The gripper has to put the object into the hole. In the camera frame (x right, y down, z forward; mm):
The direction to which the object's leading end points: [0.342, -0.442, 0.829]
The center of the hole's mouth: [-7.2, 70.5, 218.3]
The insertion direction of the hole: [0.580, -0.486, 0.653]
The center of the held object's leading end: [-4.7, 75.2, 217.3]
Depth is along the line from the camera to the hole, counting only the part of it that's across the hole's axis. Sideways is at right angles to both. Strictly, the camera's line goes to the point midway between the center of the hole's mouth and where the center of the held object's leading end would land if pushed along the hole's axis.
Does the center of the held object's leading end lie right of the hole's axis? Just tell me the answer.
Yes
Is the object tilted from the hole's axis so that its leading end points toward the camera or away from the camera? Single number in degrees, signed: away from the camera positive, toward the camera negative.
14
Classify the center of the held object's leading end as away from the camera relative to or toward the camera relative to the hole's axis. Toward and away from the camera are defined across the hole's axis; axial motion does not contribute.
Away
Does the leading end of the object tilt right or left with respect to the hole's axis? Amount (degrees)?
Left, 11°
